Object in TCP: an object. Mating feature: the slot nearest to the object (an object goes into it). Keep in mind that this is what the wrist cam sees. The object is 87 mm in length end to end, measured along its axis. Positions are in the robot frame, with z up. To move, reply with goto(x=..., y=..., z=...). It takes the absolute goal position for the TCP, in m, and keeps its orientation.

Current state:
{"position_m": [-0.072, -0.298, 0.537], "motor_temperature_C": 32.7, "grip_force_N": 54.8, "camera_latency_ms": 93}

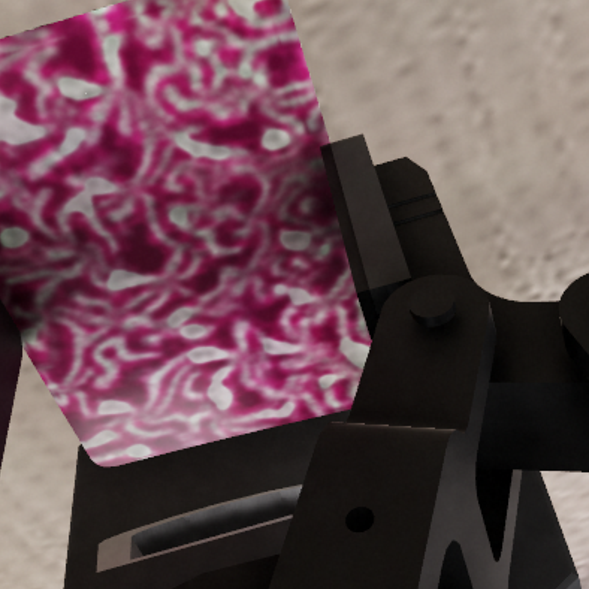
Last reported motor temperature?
32.7 C
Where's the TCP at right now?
[-0.072, -0.298, 0.537]
